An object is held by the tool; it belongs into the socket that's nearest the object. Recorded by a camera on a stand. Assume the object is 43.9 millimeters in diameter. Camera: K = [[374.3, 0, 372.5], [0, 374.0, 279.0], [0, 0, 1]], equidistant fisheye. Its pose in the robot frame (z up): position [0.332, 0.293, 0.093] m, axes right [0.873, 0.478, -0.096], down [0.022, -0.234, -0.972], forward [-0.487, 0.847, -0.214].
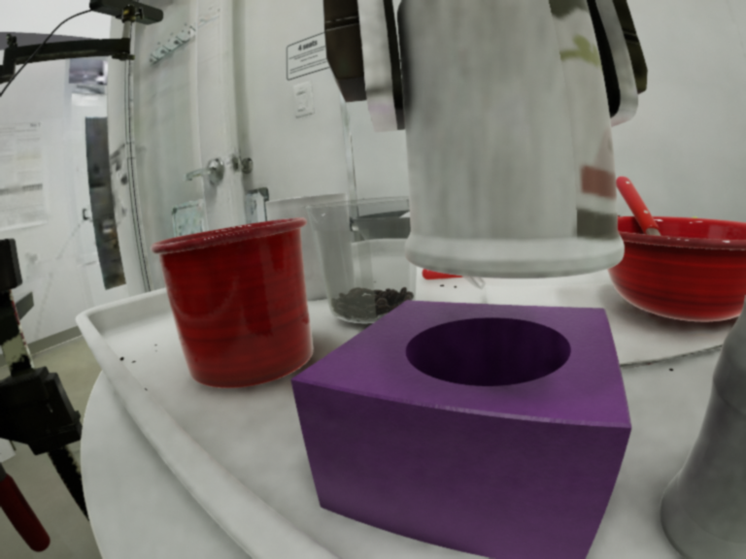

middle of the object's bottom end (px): (514, 254)
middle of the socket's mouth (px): (488, 345)
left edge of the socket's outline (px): (407, 343)
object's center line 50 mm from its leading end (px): (492, 14)
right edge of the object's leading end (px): (618, 254)
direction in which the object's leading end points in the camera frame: [0.08, 0.97, 0.22]
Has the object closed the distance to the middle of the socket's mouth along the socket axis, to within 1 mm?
no
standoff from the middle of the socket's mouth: 27.9 mm
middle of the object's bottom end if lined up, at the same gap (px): (486, 242)
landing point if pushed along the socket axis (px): (512, 379)
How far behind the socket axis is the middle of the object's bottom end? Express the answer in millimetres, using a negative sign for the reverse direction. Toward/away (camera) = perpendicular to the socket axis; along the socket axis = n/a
-19.4
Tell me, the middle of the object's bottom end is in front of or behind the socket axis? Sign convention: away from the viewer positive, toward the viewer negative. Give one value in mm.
-19.4
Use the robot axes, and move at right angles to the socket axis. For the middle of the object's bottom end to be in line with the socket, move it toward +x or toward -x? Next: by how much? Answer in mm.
-x, 9.6 mm
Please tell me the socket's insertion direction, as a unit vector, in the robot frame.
[0.00, 0.00, -1.00]
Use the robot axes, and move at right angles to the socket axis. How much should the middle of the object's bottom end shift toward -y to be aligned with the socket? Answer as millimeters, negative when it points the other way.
-18.1
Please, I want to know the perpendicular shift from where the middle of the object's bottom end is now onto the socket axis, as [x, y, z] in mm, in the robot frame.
[-9.6, 18.1, 0.0]
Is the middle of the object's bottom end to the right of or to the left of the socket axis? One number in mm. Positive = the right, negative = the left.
6.3
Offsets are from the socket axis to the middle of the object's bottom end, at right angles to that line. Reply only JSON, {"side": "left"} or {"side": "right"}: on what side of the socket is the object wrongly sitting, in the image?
{"side": "right"}
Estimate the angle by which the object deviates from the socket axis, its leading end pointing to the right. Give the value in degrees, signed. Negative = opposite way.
-1
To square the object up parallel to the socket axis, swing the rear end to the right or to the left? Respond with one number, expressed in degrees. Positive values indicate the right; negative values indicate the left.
-1
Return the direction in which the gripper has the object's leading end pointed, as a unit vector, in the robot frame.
[-0.02, 0.00, -1.00]
